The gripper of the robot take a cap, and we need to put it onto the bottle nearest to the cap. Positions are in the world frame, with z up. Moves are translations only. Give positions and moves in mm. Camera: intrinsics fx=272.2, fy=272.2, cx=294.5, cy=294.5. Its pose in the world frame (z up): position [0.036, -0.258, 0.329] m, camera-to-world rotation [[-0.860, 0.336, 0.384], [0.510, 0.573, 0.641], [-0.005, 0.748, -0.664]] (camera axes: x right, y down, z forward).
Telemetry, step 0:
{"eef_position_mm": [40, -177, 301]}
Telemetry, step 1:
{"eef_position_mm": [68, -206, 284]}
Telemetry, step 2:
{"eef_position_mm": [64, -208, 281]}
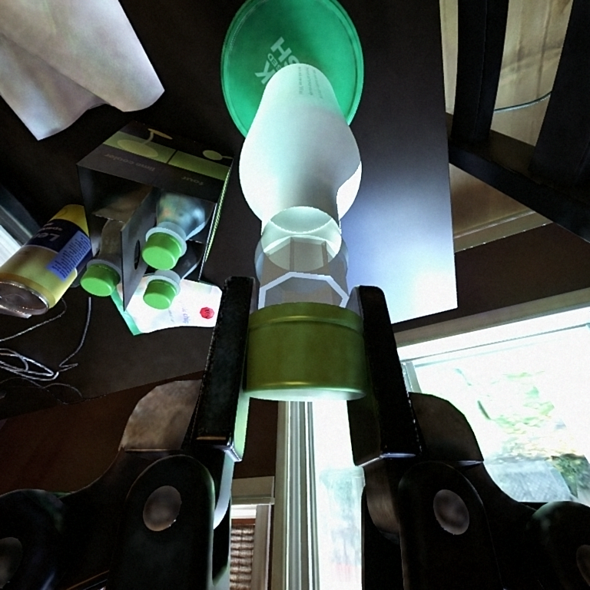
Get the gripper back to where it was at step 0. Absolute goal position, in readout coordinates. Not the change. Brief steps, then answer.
Now at [64, -208, 281]
Move by [-24, 31, 20]
x: 64 - 24 = 40
y: -208 + 31 = -177
z: 281 + 20 = 301
=> [40, -177, 301]
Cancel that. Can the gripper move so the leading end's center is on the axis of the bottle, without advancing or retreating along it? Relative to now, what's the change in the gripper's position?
[-1, -3, 0]
